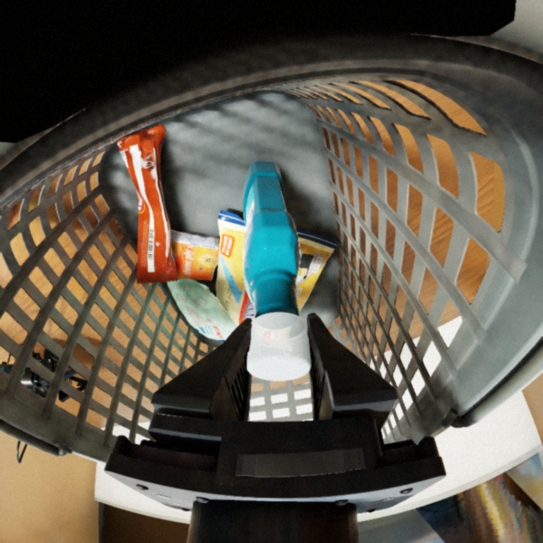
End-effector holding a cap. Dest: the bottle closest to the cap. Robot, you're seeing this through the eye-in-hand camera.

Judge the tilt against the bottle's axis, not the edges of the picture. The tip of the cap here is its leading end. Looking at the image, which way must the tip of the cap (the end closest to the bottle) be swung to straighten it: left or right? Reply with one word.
left
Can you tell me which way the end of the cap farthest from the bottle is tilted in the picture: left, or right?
Left
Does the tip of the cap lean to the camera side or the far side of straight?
It leans to the camera side, by 4°.
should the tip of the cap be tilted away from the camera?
yes
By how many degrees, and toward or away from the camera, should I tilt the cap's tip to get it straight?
4 degrees, away from the camera.
